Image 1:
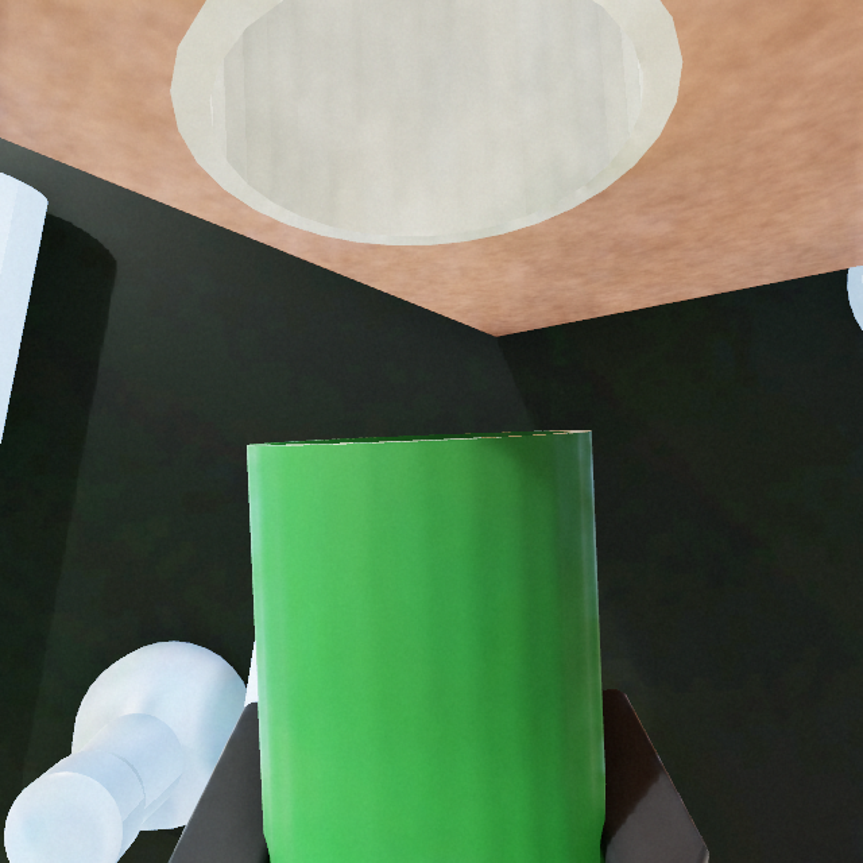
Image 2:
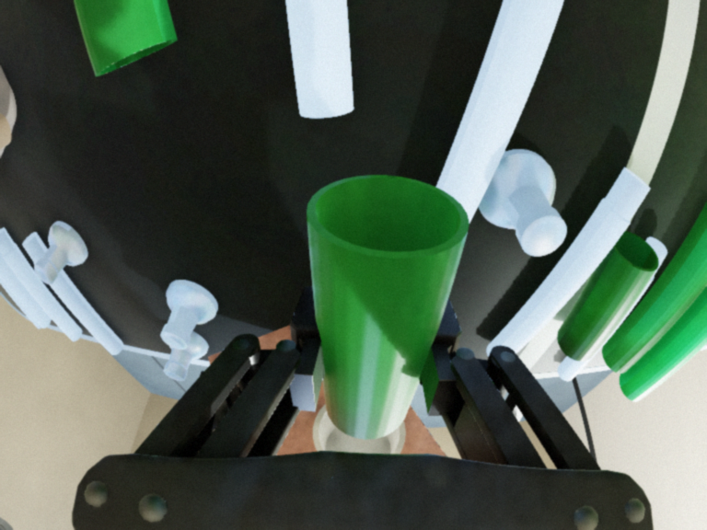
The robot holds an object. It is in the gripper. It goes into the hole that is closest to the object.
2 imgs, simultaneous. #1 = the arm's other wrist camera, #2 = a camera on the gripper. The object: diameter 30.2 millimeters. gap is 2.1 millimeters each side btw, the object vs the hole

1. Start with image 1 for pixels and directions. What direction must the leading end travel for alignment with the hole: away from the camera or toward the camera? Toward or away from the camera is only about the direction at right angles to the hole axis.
Toward

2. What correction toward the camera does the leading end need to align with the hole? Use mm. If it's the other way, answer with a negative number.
4.9

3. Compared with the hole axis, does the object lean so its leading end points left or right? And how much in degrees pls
Right, 1 deg

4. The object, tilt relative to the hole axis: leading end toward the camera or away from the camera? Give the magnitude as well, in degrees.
Toward, 4 deg
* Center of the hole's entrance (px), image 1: [427, 149]
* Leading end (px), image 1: [419, 437]
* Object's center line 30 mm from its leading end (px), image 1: [433, 760]
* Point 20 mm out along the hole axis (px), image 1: [440, 379]
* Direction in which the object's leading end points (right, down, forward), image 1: [-0.04, -1.00, -0.01]
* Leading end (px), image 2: [367, 401]
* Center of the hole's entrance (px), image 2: [359, 431]
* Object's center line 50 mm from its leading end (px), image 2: [378, 311]
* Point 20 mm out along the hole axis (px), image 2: [360, 417]
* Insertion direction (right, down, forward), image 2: [0.00, 0.72, 0.69]
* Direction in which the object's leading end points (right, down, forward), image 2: [-0.02, 0.77, 0.64]
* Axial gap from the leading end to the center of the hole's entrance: 24.5 mm
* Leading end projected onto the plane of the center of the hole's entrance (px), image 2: [364, 421]
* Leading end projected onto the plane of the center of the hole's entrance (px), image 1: [406, 181]
